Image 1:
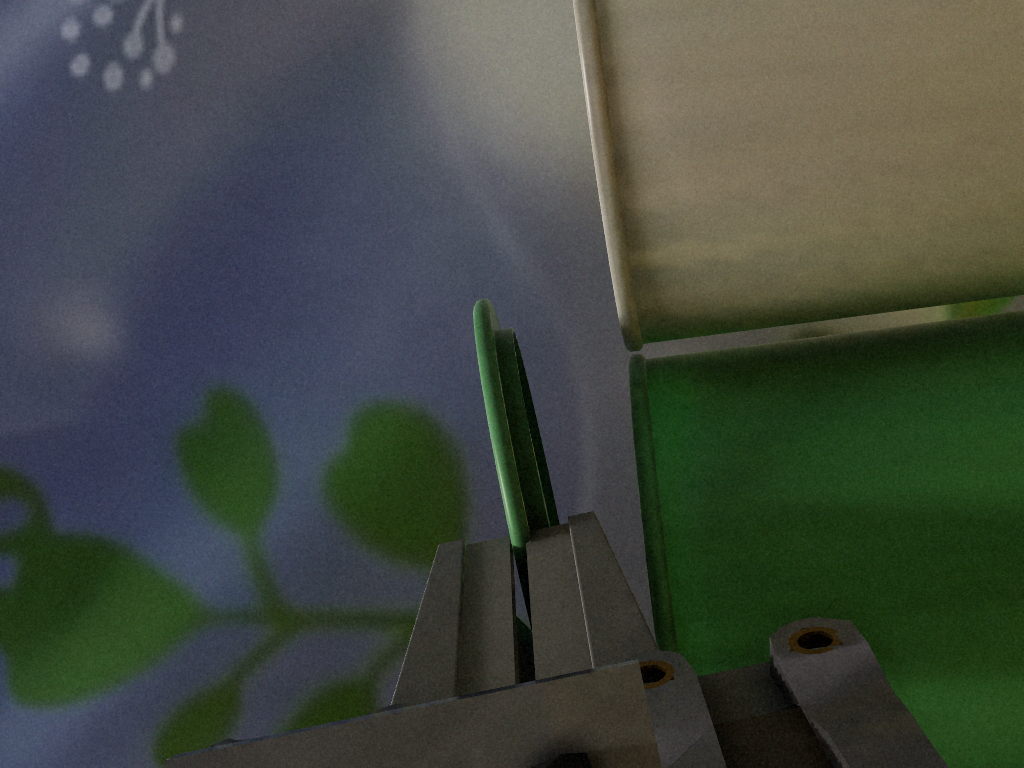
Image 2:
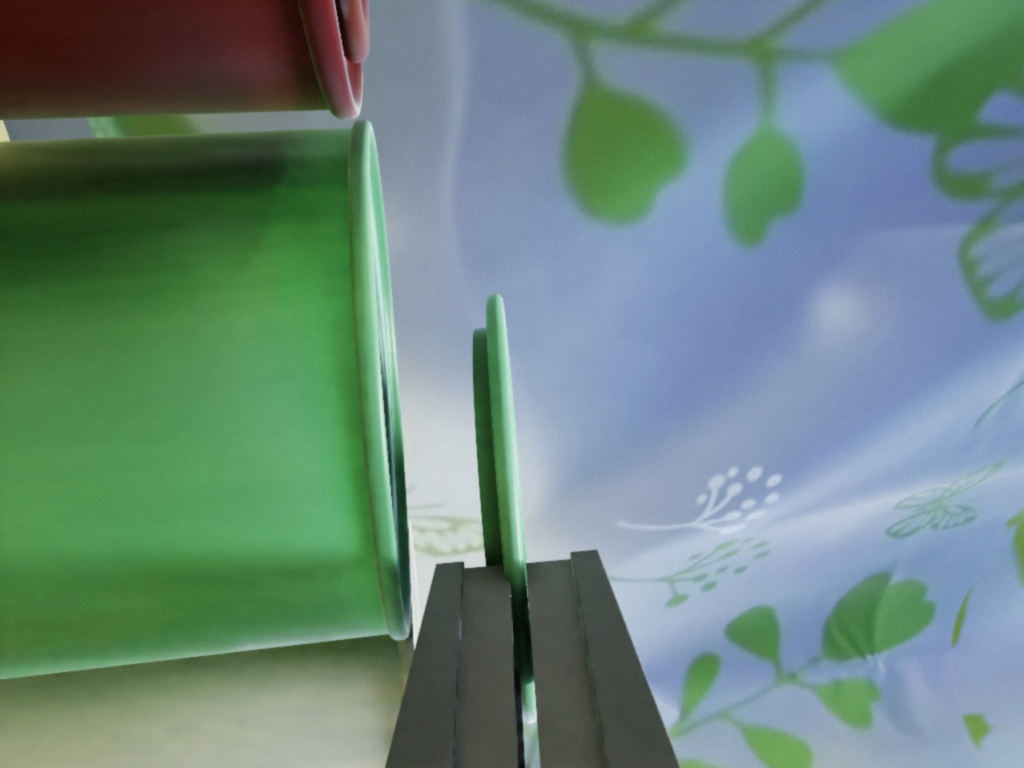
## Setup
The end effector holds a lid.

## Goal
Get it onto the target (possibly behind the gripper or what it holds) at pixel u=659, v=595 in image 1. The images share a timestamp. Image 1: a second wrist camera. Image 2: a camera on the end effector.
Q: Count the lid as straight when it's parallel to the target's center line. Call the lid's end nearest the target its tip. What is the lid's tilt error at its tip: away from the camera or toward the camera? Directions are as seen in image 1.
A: The tip is off by 4° away from the camera.

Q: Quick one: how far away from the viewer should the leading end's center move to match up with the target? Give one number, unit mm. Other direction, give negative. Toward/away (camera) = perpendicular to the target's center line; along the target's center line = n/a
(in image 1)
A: 18.6

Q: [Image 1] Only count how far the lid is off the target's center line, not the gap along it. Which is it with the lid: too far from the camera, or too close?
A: Too close to the camera, 18.6 mm.

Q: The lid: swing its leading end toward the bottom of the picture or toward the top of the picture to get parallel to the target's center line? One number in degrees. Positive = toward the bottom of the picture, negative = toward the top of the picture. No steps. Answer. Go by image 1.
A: 6

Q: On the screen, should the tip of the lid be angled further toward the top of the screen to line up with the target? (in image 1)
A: No

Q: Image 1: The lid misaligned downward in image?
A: No

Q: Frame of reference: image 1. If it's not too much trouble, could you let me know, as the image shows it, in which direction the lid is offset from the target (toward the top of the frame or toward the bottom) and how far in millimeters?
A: Toward the top of the frame, 20.3 mm
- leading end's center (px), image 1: (551, 507)
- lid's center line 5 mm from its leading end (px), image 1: (527, 512)
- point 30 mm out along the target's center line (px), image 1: (520, 609)
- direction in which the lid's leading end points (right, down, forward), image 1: [0.98, -0.21, -0.04]
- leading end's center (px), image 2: (490, 502)
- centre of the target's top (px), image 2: (392, 380)
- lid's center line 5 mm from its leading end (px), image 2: (513, 500)
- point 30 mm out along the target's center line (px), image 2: (533, 370)
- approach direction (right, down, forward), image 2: [-0.99, 0.07, -0.12]
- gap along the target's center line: 18.8 mm
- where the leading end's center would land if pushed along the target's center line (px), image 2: (402, 510)
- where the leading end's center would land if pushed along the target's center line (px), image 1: (644, 496)

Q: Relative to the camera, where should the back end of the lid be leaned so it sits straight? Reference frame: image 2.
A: Away from the camera

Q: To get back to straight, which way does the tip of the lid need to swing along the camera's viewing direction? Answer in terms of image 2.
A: Toward the camera
